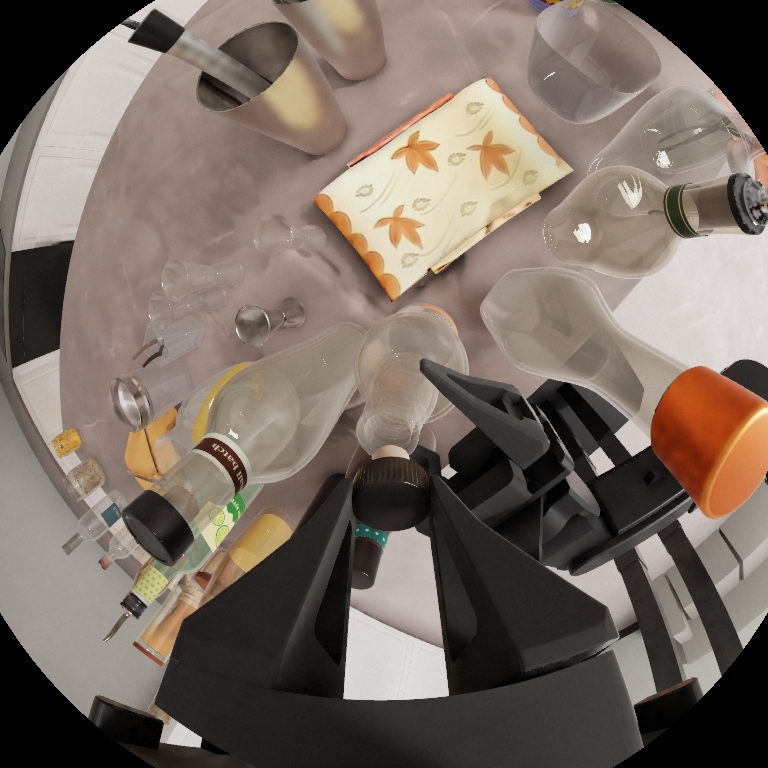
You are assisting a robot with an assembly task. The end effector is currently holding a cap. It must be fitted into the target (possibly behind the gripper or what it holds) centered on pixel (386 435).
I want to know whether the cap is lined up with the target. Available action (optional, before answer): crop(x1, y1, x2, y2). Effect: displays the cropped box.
crop(310, 380, 470, 540)
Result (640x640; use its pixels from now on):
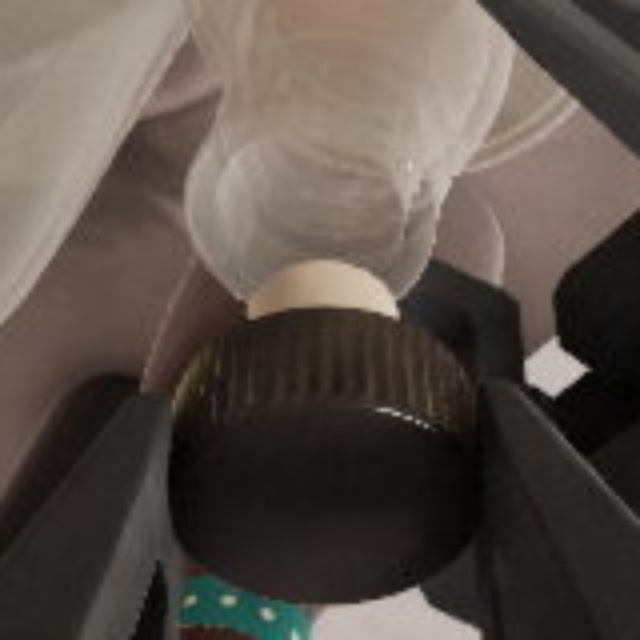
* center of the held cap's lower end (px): x=321, y=314
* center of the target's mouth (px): x=306, y=221
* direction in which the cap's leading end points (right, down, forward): [0.00, -0.44, 0.90]
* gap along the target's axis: 19.2 mm
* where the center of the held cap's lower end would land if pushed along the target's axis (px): x=350, y=221

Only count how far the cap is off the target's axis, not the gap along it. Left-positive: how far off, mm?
-4.8 mm

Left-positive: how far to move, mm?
4.8 mm

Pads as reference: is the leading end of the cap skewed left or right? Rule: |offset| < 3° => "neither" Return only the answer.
neither

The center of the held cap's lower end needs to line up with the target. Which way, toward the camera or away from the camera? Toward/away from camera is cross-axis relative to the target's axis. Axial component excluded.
away

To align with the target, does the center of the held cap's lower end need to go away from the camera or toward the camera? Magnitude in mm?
away, 2.0 mm

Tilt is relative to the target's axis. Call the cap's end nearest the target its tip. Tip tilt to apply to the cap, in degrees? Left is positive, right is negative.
-12°

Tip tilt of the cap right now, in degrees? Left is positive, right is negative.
+12°

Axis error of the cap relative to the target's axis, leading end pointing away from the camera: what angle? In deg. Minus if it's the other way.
-2

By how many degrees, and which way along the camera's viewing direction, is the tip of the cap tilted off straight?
2° toward the camera
